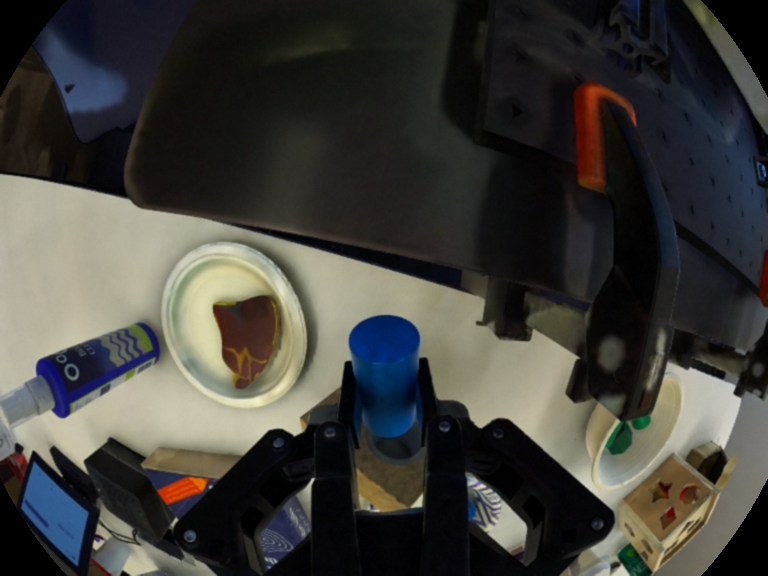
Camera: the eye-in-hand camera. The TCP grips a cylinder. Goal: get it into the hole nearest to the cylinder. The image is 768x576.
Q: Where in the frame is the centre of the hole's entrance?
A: [398, 436]
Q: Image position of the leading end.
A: [388, 415]
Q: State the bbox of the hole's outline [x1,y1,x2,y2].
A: [372, 414, 423, 459]
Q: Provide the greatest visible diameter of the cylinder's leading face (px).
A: 53 px
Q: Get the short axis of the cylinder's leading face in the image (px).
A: 44 px
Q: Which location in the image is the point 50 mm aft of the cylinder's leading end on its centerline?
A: [384, 353]
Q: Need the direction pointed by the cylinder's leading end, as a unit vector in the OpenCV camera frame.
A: [0.05, 0.83, 0.56]
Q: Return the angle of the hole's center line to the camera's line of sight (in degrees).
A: 28°
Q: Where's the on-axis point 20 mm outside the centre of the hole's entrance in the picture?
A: [403, 420]
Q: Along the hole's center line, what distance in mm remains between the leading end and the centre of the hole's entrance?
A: 20.7 mm
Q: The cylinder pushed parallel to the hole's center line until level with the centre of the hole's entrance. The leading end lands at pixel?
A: [384, 432]
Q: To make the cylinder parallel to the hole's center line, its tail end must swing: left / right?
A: Right
